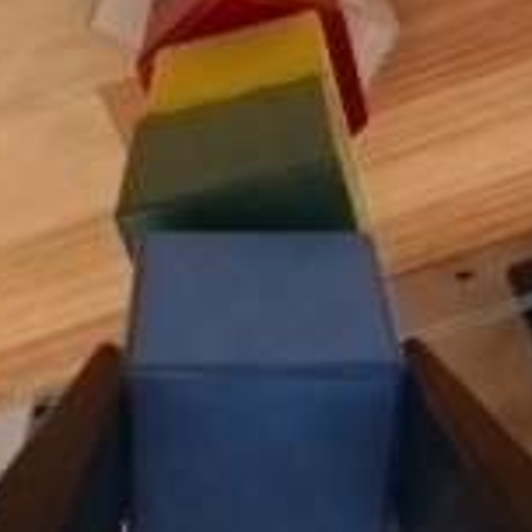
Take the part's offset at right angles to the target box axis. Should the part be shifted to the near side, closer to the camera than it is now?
Yes
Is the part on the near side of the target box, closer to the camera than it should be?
No
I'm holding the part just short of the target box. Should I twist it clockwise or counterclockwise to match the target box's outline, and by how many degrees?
Counterclockwise, 16 degrees.
